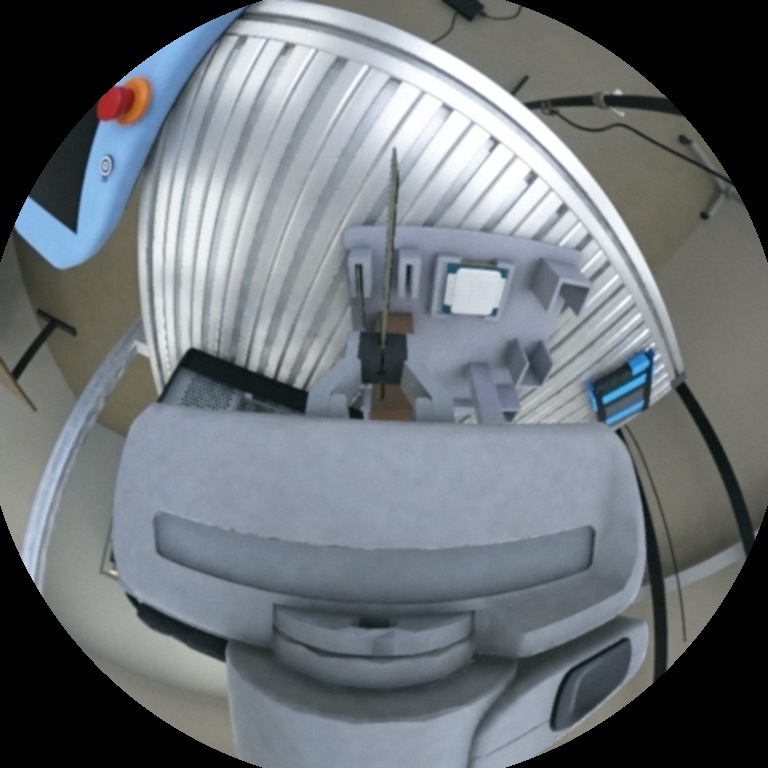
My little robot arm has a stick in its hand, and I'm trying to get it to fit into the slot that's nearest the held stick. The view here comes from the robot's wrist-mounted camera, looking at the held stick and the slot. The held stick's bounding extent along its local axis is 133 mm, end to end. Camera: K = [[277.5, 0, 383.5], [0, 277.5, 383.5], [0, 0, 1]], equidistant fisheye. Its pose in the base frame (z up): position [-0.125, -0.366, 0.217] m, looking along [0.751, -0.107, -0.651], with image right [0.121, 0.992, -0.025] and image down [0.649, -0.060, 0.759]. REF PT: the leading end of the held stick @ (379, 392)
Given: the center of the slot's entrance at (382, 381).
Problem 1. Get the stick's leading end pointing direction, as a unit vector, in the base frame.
[0.97, -0.17, -0.16]

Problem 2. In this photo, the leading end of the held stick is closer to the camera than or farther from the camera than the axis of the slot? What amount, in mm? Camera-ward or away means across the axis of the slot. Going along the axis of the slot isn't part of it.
closer, 17 mm

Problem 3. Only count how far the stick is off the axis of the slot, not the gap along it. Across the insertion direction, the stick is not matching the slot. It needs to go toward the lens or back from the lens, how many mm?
Back from the lens, 17 mm.

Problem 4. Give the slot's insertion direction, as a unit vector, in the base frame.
[0.99, -0.12, 0.00]

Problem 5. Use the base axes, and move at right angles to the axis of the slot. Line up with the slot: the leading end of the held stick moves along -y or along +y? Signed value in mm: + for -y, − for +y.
-2

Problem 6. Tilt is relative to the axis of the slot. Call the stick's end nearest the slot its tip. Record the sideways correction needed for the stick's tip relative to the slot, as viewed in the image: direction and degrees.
Right, 2°

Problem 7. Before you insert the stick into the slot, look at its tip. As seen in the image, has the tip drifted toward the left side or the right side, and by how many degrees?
The left side, 2 degrees

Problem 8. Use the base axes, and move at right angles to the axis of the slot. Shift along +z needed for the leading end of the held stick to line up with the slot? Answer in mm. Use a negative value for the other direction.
-17

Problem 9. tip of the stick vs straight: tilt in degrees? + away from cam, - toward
+9°

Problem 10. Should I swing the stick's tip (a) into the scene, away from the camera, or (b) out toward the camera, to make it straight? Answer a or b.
b

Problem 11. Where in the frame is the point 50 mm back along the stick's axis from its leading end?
(382, 339)

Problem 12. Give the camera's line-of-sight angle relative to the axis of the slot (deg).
41°

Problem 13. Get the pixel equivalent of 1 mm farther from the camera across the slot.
1.1

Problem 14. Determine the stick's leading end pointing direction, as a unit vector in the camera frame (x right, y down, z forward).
[-0.04, 0.52, 0.85]

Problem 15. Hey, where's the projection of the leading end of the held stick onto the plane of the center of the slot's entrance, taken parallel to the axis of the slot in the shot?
(379, 401)
